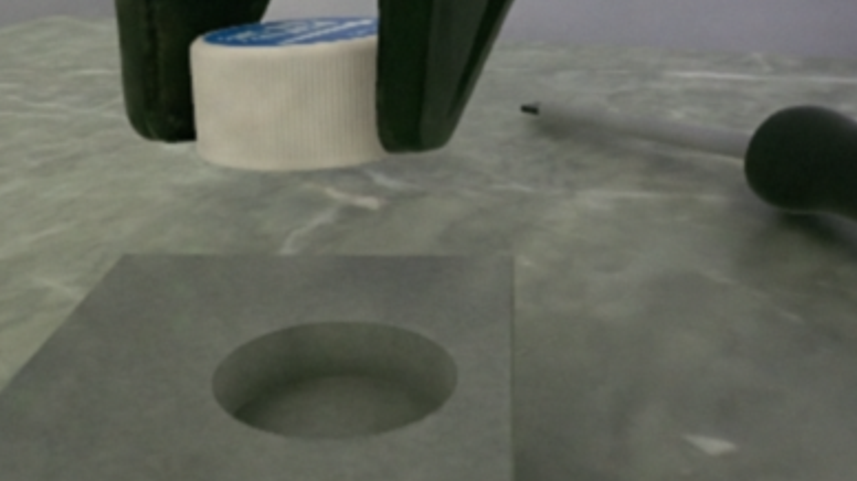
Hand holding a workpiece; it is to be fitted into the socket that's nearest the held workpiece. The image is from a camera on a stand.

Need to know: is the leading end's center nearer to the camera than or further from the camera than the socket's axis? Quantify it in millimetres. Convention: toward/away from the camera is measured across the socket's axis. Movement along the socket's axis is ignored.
further, 17.8 mm
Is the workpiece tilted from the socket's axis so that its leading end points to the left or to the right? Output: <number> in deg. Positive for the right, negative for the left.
-1
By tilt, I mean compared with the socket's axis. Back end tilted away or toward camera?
away
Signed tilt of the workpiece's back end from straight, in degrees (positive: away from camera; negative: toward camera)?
+2°
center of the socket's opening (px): (333, 374)
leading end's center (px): (307, 142)
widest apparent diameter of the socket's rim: 246 px
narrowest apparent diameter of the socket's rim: 117 px
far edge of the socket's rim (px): (329, 321)
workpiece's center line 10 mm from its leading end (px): (303, 67)
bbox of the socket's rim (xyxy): [211, 321, 458, 439]
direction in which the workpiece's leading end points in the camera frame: [0.08, 0.93, 0.35]
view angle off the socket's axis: 62°
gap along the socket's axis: 25.8 mm
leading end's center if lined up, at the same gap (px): (321, 182)
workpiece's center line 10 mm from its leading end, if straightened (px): (302, 68)
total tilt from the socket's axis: 2°
